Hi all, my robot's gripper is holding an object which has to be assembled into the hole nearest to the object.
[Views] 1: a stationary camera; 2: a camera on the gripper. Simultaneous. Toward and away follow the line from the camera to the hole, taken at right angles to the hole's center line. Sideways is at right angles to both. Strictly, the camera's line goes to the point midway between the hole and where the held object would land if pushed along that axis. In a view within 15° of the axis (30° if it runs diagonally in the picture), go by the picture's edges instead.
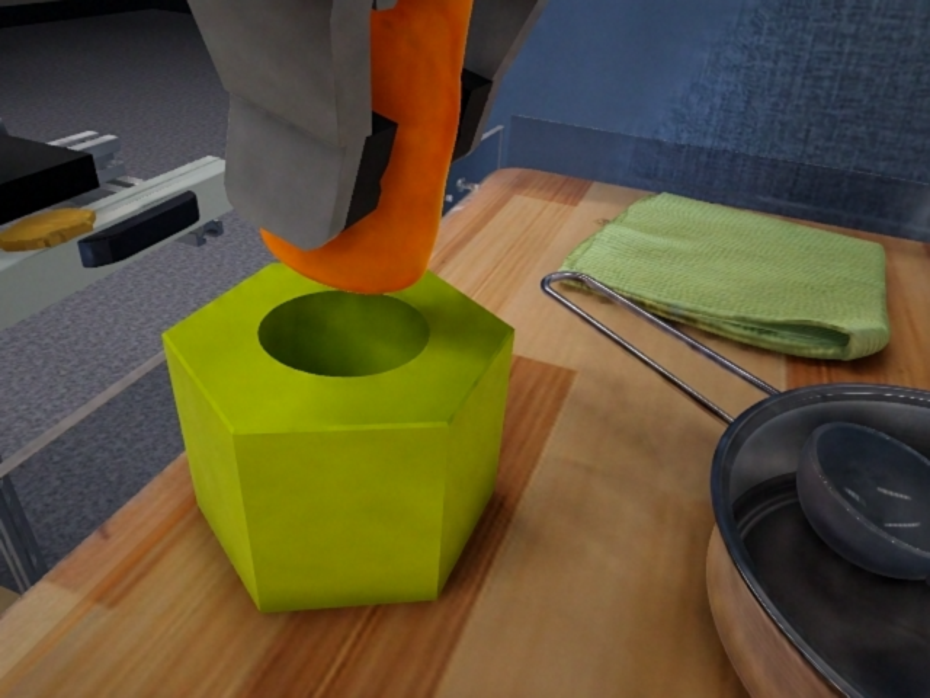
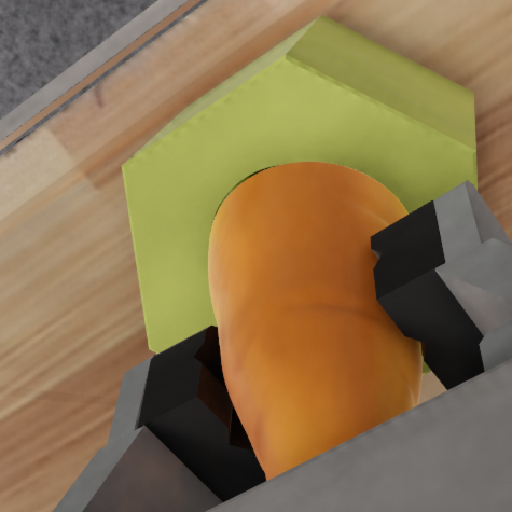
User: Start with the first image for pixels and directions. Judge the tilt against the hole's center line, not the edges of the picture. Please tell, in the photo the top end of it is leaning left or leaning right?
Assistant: right
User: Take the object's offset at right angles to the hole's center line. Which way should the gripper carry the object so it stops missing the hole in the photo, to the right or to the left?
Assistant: It should carry it to the left.
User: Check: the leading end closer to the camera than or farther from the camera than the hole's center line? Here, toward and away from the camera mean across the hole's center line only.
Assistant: Farther
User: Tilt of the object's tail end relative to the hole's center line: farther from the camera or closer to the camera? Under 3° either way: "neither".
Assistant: Closer
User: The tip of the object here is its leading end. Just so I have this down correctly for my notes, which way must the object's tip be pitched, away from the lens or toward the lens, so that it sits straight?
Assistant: Toward
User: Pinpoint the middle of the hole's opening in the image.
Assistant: [345, 329]
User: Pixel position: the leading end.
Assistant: [345, 245]
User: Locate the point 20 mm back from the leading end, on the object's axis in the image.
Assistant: [368, 148]
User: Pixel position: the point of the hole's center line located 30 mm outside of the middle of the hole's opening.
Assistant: [339, 176]
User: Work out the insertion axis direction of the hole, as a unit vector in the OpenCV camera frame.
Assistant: [-0.07, 0.83, 0.55]
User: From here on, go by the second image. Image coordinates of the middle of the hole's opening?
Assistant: [303, 256]
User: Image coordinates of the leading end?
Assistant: [313, 250]
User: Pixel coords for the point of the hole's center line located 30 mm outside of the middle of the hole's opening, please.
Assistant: [272, 333]
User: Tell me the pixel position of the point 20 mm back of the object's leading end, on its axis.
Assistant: [315, 331]
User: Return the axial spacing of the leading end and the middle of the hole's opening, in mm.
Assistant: 14
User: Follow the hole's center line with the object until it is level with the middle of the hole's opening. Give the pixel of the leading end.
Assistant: [324, 220]
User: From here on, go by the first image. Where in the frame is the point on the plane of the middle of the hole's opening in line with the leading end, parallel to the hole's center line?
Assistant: [347, 309]
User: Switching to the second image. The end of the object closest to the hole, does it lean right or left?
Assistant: It leans left.
